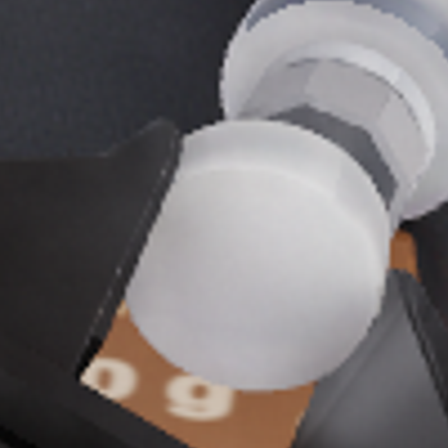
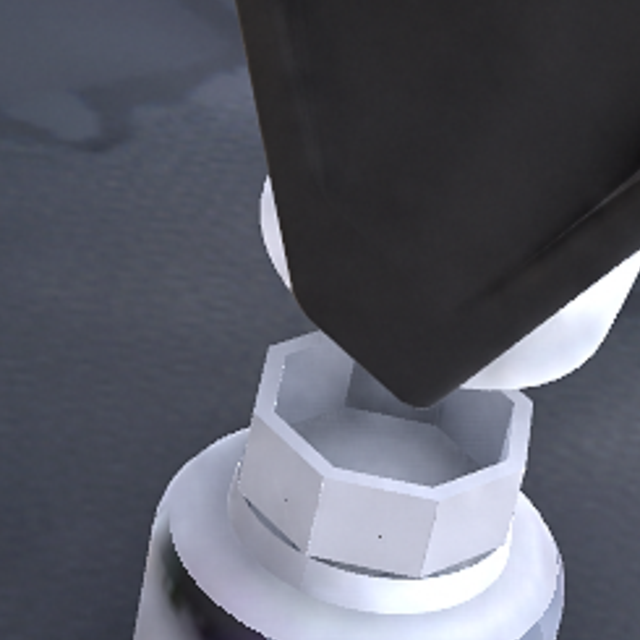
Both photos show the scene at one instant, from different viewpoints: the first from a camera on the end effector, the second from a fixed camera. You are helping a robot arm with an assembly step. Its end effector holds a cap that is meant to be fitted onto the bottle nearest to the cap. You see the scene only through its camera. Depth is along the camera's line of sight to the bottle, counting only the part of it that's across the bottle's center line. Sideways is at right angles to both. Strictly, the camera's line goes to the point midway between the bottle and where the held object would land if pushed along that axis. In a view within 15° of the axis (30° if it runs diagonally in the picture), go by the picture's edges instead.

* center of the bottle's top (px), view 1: x=314, y=178
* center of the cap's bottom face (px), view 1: x=263, y=228
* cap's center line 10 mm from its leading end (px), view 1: x=248, y=279
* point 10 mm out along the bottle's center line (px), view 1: x=286, y=230
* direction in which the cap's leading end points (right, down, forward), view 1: [0.18, -0.51, 0.84]
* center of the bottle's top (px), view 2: x=396, y=406
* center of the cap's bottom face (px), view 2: x=433, y=266
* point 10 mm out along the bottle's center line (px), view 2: x=422, y=299
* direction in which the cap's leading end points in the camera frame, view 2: [-0.39, 0.68, 0.63]
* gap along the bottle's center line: 11.6 mm
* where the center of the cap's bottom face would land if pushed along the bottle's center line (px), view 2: x=403, y=390
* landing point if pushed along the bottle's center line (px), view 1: x=296, y=168
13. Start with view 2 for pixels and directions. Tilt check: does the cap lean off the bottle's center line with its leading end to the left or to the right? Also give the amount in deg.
left, 9°
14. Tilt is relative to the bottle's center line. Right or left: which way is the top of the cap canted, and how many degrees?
Right, 9 degrees
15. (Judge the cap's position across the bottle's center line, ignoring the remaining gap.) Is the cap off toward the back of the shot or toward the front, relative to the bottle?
Toward the back
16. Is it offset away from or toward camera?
Away
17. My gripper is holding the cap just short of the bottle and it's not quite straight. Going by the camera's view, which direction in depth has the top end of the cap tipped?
Toward the camera
